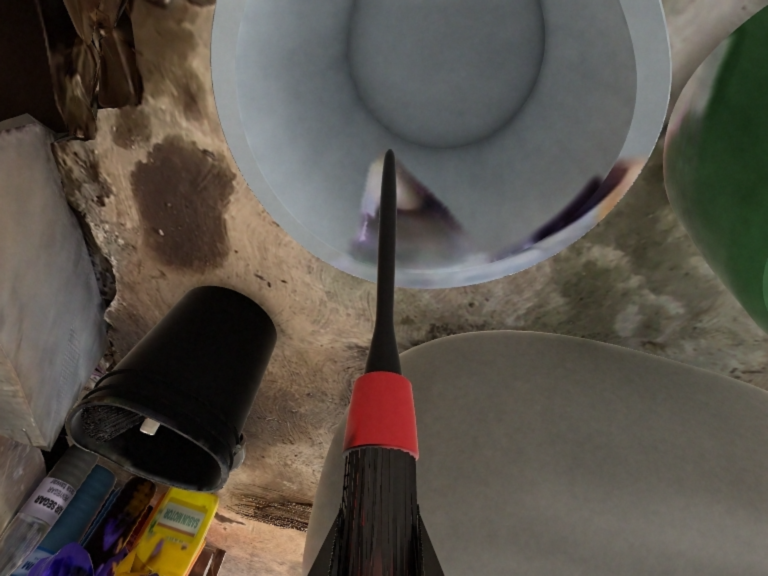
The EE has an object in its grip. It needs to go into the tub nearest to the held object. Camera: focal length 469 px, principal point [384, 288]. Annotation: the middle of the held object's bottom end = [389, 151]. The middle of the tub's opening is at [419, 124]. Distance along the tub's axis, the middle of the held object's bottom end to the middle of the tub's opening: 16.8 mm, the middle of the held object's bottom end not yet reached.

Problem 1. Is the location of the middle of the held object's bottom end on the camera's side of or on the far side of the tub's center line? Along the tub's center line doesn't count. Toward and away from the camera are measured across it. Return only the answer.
far side
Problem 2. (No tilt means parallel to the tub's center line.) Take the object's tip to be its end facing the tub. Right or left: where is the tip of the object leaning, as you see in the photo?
left
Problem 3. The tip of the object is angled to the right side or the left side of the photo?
It is angled to the left side.
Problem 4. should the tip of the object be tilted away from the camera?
yes
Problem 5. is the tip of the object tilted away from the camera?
no
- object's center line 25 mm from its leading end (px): [388, 184]
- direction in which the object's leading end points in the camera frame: [0.03, -0.81, 0.59]
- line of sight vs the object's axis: 37 deg
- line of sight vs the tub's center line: 22 deg
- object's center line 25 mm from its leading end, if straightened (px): [380, 173]
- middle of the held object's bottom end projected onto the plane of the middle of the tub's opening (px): [395, 139]
